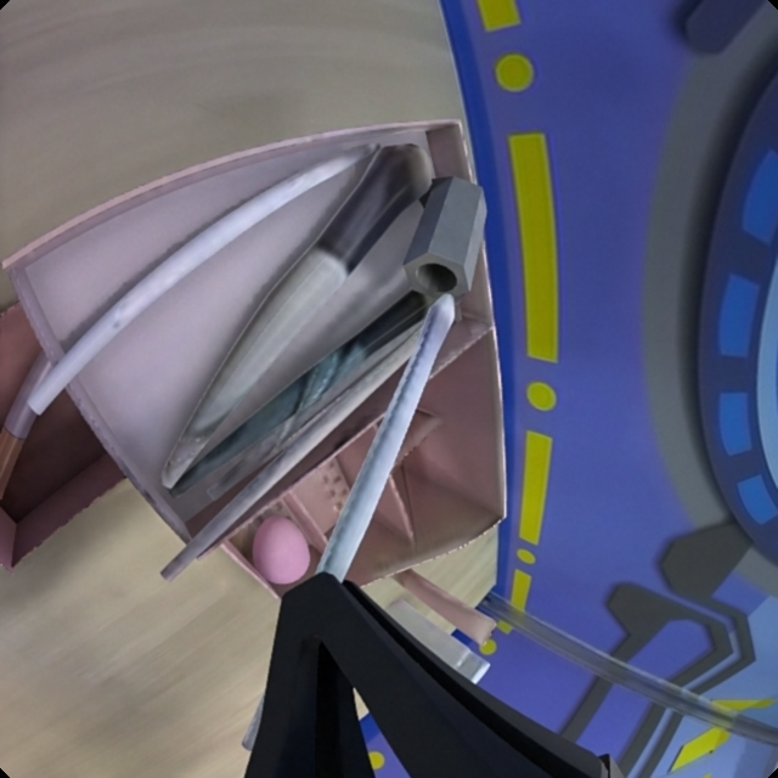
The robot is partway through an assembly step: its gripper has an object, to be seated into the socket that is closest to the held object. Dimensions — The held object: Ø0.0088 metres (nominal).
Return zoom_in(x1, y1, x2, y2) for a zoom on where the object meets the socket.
zoom_in(360, 210, 540, 390)
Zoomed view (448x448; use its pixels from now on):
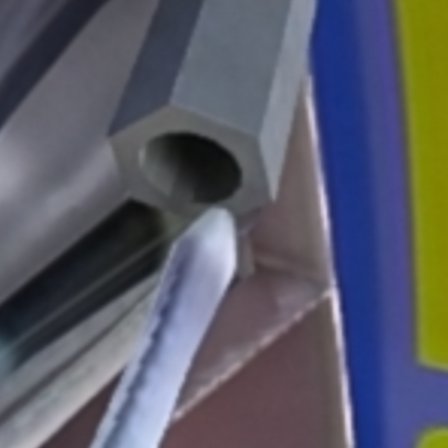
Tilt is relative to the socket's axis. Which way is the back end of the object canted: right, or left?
It's canted left.
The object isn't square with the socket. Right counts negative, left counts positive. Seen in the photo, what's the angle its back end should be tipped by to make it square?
-5.5°
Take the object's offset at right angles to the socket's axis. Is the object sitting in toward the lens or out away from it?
out
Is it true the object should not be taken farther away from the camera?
Yes
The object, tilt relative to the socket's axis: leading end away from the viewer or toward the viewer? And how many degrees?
3.7° away
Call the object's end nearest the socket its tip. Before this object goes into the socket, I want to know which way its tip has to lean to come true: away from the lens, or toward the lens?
Toward the lens
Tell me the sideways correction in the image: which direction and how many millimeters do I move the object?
Left, 5.6 mm
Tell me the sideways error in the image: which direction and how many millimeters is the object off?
Right, 5.6 mm
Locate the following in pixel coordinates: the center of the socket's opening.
(190, 169)
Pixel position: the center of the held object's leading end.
(220, 217)
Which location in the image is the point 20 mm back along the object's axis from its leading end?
(174, 326)
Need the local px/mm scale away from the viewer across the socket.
4.9
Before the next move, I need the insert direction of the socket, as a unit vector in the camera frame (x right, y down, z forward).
[0.28, -0.87, 0.39]
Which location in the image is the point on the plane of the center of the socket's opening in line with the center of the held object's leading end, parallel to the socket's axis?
(224, 201)
